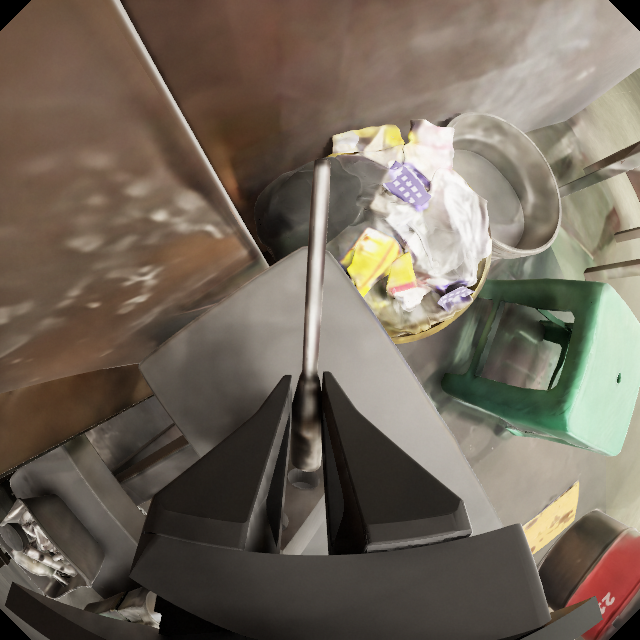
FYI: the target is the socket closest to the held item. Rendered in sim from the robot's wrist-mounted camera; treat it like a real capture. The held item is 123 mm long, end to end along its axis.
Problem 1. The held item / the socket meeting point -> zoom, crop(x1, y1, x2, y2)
crop(230, 350, 390, 510)
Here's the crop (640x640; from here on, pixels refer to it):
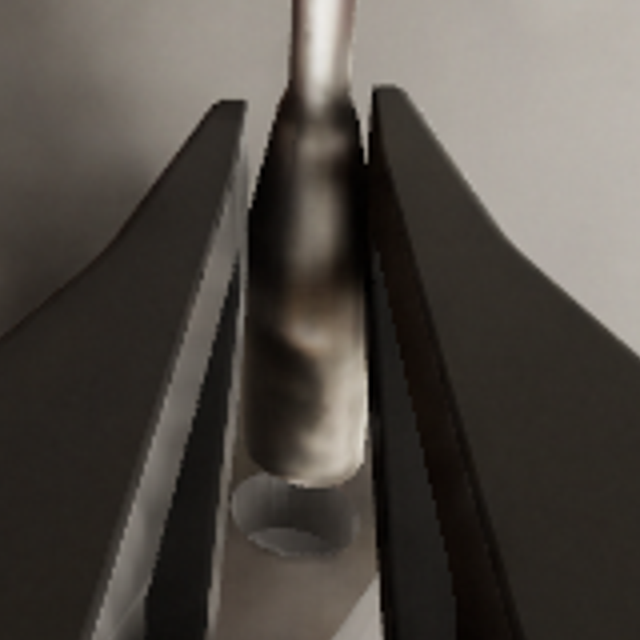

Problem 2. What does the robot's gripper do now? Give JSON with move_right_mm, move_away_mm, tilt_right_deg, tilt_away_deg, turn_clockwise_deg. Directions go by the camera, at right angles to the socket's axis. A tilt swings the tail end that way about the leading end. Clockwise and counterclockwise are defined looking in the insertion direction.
{"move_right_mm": -0.3, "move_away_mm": -4.9, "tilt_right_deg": 0, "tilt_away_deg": 3, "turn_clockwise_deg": 0}
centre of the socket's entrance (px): (294, 513)
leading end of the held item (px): (300, 446)
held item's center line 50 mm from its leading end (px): (321, 85)
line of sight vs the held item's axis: 41.2°
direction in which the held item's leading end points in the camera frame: [-0.07, 0.93, 0.36]
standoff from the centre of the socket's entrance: 7 mm
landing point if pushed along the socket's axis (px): (298, 483)
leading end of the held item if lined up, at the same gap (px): (296, 475)
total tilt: 3.4°
